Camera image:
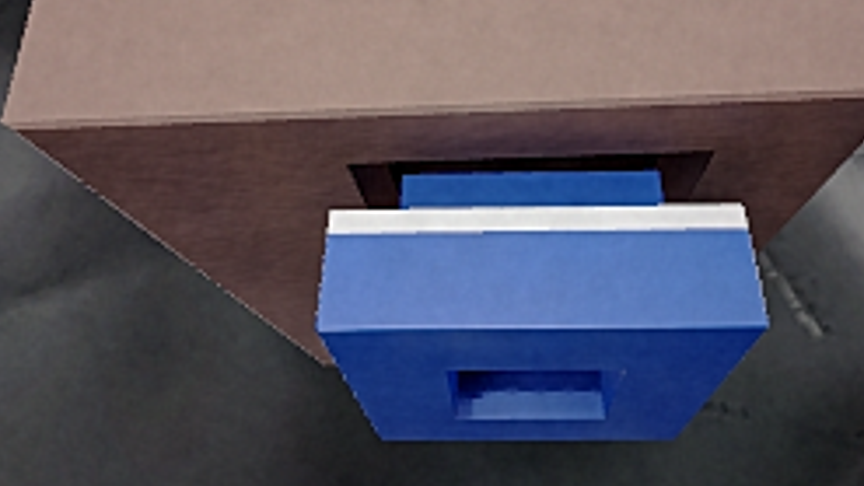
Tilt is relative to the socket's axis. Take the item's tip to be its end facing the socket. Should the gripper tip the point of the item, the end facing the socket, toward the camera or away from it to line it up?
Toward the camera
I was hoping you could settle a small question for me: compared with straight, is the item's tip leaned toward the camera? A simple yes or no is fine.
No
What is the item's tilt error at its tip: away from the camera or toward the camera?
The tip is off by 9° away from the camera.
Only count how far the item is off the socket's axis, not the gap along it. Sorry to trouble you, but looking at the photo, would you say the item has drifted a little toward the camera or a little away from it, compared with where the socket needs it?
toward
